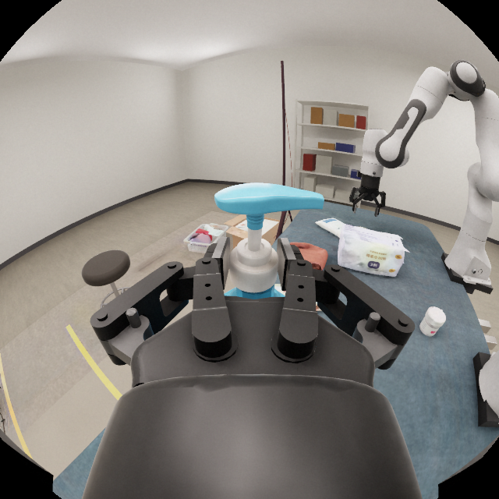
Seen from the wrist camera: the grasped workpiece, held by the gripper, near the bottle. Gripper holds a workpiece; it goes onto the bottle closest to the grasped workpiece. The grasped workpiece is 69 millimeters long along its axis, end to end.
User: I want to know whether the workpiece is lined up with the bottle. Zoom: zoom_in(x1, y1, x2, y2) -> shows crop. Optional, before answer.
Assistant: zoom_in(120, 120, 330, 330)
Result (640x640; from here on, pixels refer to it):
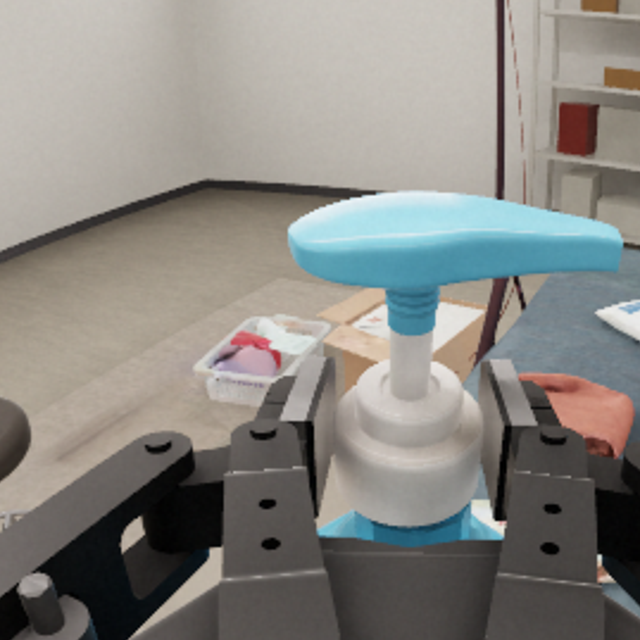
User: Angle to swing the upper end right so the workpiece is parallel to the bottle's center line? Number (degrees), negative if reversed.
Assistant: -1.4
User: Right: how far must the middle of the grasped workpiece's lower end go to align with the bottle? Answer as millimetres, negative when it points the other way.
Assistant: 2
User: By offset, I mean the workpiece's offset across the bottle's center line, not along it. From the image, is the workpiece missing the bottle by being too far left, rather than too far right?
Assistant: Yes
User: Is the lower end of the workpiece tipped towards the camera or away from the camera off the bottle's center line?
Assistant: Away
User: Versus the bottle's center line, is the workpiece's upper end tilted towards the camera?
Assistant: Yes
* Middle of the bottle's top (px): x=413, y=495
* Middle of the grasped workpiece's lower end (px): x=406, y=472
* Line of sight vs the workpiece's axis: 45.5°
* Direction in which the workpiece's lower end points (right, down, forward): [-0.01, 0.79, 0.61]
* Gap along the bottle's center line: 7 mm
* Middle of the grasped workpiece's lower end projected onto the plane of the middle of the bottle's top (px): x=406, y=494
